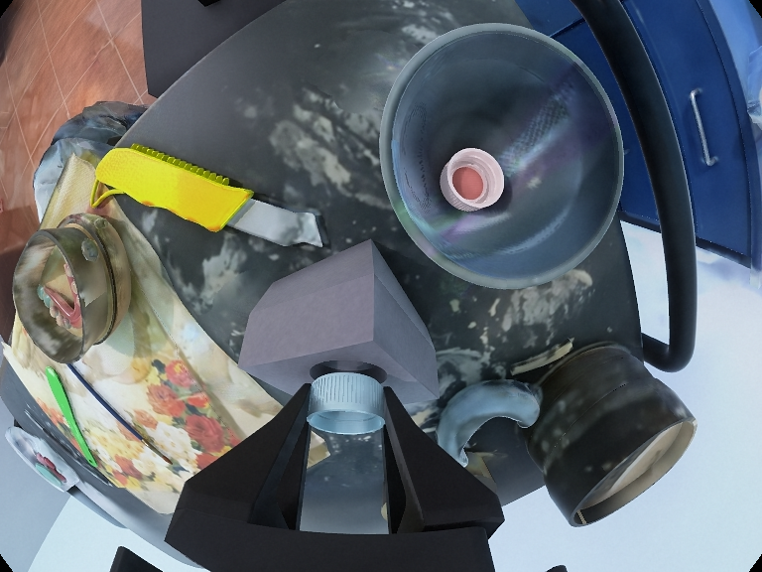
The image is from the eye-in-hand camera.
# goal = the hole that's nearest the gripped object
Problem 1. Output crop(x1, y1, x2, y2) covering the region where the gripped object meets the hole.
crop(280, 330, 430, 480)
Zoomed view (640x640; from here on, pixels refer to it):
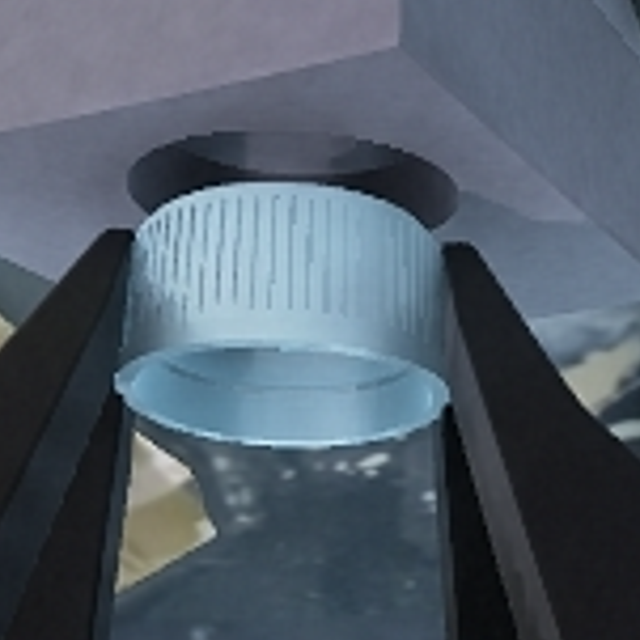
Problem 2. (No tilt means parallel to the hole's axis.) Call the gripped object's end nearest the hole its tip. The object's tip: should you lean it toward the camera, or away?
toward
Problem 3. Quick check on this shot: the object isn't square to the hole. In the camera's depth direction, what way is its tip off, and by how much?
Away from the camera, 6°
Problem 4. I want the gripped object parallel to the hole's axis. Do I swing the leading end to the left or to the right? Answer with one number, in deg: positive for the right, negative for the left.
0
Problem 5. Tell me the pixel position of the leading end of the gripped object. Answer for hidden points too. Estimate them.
[287, 247]
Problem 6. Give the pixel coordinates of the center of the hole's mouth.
[292, 198]
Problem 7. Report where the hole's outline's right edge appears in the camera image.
[459, 205]
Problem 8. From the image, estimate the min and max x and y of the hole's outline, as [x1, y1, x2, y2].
[126, 129, 460, 253]
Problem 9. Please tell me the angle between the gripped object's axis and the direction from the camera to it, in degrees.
65
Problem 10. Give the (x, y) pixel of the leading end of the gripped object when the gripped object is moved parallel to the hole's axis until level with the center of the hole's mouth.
[289, 197]
